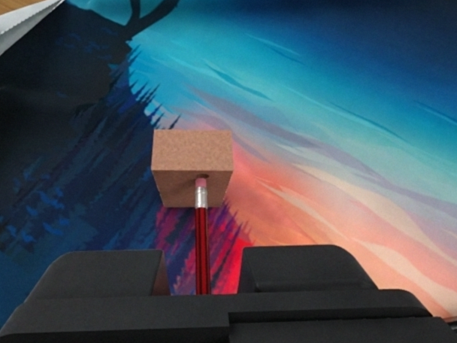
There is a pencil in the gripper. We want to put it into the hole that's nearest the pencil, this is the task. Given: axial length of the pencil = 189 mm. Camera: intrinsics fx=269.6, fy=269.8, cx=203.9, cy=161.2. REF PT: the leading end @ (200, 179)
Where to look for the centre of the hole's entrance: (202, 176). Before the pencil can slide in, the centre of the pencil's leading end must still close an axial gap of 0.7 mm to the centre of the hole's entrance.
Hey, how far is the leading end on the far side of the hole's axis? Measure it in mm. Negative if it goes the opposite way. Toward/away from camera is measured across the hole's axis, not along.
4.8

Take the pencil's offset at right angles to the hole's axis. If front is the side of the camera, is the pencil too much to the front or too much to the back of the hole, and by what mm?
Too much to the back, 4.8 mm.

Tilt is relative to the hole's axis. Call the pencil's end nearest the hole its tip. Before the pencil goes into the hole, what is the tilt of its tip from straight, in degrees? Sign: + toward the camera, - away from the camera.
-7°

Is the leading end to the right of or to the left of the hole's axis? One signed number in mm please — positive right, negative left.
-1.3

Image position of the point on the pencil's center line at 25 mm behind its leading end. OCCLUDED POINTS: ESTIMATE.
(201, 213)

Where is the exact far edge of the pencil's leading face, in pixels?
(200, 182)

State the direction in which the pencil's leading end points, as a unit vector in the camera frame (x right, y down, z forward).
[-0.03, -0.85, 0.53]

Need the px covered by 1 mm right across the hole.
1.5

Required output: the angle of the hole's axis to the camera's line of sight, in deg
68

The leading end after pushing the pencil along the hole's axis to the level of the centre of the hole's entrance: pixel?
(200, 178)
